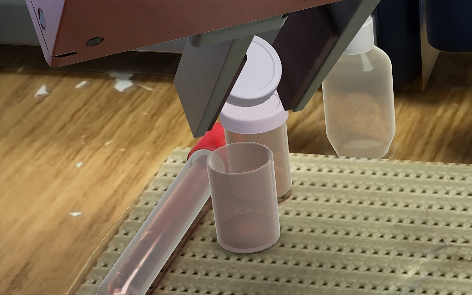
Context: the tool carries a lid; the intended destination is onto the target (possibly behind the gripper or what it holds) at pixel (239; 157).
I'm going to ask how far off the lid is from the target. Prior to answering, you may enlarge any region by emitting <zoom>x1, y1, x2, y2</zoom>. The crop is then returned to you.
<zoom>140, 20, 350, 230</zoom>
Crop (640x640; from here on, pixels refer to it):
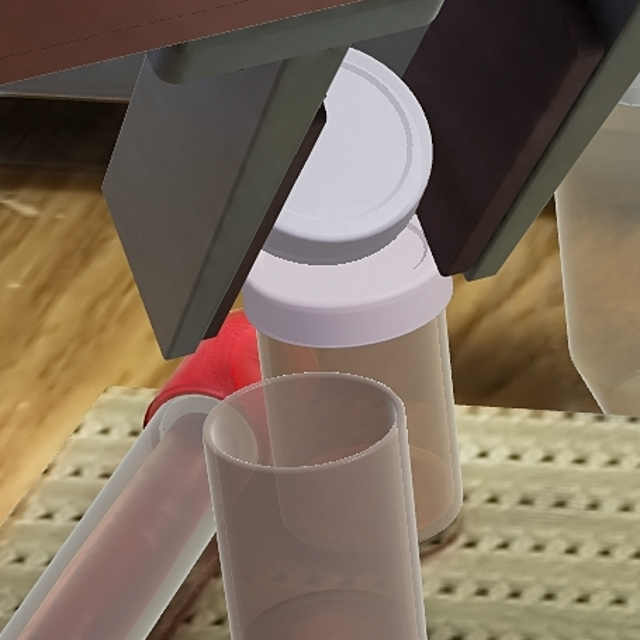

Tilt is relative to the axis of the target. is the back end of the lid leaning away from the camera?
no

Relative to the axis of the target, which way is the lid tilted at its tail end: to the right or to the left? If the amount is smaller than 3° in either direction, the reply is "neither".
right

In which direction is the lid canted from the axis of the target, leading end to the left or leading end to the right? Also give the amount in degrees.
15° left

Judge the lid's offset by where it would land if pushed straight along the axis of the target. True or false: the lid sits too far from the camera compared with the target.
True

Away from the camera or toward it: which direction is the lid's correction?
Toward the camera.

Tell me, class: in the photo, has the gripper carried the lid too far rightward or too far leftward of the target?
It has carried it too far rightward.
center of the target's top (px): [303, 419]
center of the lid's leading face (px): [310, 164]
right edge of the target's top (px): [405, 407]
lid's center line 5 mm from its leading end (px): [320, 141]
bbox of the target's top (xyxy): [202, 370, 405, 471]
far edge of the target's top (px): [298, 371]
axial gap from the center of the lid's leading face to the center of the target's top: 28 mm
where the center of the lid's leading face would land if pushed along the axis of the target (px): [337, 399]
